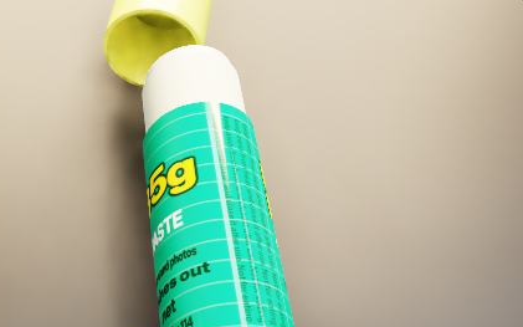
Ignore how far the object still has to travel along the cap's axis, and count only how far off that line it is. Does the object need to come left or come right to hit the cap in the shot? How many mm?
Left, 12.2 mm
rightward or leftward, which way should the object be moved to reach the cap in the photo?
leftward
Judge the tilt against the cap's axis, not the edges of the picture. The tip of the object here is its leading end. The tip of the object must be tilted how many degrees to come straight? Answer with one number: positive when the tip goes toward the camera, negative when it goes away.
+1.9°
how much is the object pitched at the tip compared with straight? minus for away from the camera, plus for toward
-1.9°
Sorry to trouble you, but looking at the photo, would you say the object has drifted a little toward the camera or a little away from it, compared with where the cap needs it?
toward
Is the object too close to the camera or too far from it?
Too close
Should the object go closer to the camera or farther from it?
Farther
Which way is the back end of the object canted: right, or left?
It's canted right.
